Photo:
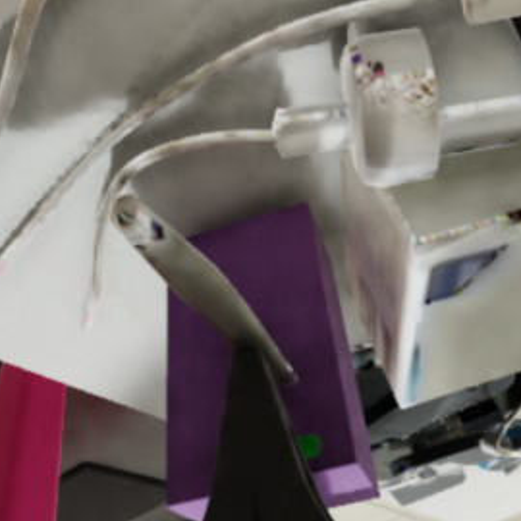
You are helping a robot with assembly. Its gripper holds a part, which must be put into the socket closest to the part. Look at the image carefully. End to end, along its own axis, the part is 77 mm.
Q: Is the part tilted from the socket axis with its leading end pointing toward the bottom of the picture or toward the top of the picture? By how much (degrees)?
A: up, 4 deg

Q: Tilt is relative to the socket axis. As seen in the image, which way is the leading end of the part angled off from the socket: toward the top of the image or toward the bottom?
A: top

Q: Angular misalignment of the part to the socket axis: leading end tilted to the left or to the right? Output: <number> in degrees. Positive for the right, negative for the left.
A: 0

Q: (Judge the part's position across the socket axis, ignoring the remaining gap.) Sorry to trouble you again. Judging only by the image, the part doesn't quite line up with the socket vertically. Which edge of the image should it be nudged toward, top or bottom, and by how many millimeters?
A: Bottom, 16.5 mm

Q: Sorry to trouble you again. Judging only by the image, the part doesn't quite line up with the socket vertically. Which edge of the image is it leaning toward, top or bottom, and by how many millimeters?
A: Top, 16.5 mm

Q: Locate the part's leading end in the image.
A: (284, 383)

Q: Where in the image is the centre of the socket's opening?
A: (298, 448)

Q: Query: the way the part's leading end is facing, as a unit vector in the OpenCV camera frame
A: [0.26, 0.47, 0.85]

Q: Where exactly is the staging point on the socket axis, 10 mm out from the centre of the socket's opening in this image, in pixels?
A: (285, 434)

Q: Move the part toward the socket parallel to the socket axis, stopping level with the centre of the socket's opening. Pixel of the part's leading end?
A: (285, 385)

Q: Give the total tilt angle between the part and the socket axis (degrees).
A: 4 deg
